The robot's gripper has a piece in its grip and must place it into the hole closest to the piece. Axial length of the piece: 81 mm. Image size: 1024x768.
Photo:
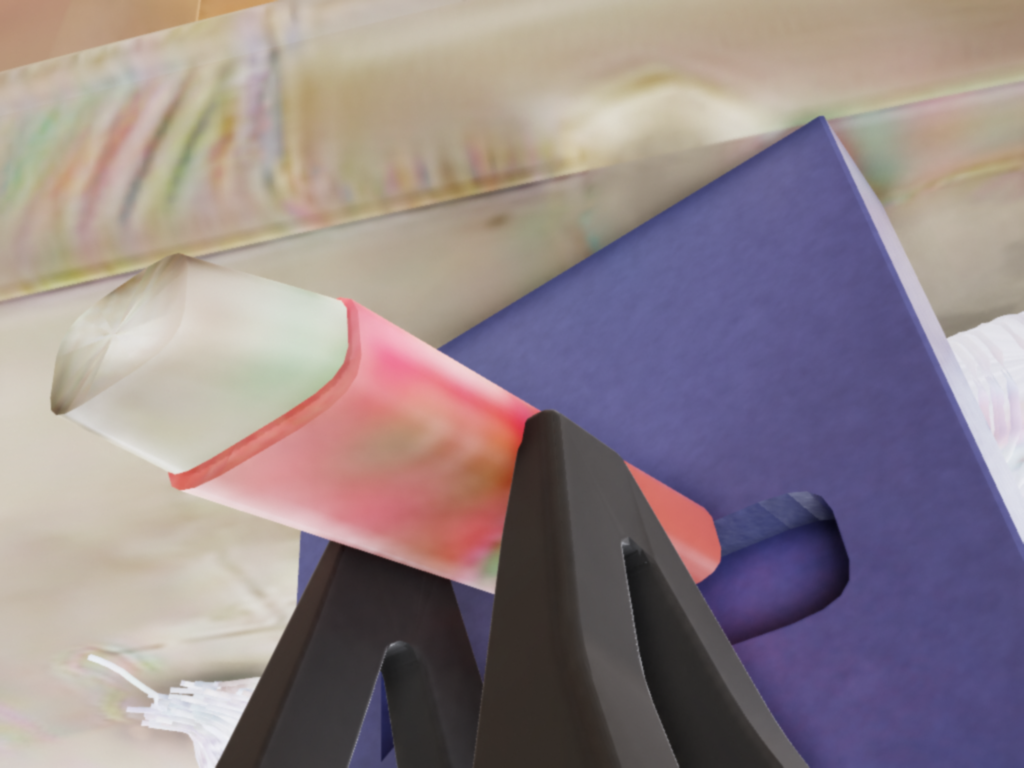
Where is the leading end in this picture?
[637, 565]
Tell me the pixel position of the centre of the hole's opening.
[732, 577]
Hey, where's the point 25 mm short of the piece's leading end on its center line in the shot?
[533, 518]
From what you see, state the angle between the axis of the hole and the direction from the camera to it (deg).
32.6
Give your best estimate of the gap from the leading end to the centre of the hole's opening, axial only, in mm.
3
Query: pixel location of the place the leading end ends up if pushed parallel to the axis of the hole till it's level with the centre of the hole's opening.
[649, 572]
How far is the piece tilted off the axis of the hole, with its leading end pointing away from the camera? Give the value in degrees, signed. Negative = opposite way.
5.4
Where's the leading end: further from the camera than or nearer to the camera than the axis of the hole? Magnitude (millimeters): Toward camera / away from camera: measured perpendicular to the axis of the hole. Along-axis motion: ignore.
12 mm further
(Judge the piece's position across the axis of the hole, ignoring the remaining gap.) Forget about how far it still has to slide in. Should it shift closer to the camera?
Yes
